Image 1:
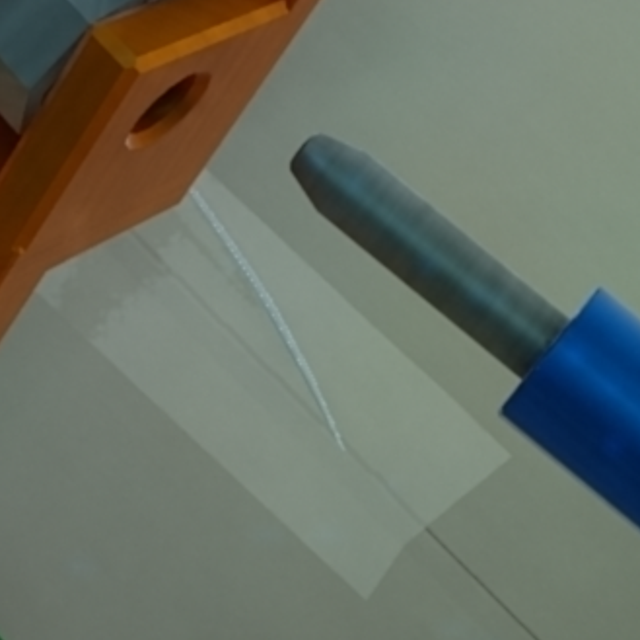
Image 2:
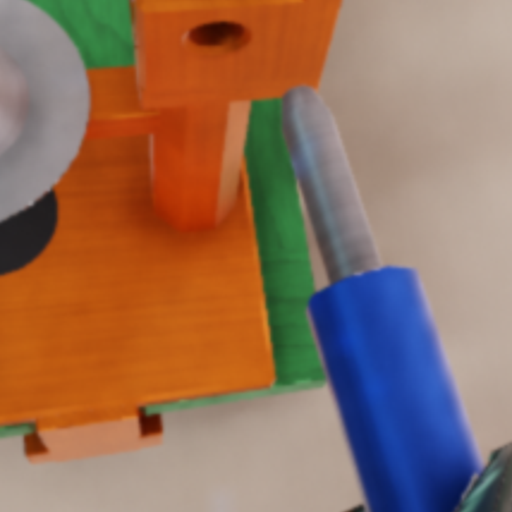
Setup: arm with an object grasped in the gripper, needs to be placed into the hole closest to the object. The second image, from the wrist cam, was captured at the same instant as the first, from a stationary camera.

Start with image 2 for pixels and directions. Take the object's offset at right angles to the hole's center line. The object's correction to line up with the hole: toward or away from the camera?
Toward

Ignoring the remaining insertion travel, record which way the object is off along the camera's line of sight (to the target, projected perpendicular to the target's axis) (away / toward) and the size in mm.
Away, 1.2 mm

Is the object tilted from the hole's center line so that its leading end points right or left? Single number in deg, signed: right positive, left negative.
-7

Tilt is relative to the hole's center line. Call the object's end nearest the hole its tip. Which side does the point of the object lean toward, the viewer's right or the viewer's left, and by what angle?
The viewer's left, 7°

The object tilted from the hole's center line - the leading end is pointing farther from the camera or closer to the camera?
Farther

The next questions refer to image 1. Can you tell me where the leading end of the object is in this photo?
(302, 149)

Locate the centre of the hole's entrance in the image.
(168, 108)

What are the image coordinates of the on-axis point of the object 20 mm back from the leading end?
(502, 313)

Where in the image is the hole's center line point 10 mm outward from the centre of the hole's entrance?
(259, 204)

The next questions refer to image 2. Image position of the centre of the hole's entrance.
(216, 38)

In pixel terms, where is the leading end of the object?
(297, 92)

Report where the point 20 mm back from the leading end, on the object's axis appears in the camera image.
(348, 251)

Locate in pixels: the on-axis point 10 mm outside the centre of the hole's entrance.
(227, 117)

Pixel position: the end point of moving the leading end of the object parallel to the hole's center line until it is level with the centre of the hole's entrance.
(287, 32)

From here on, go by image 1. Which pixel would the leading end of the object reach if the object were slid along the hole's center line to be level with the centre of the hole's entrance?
(234, 78)

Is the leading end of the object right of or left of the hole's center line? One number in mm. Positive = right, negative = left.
5.1

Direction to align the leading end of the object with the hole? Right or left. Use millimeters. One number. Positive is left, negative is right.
5.1
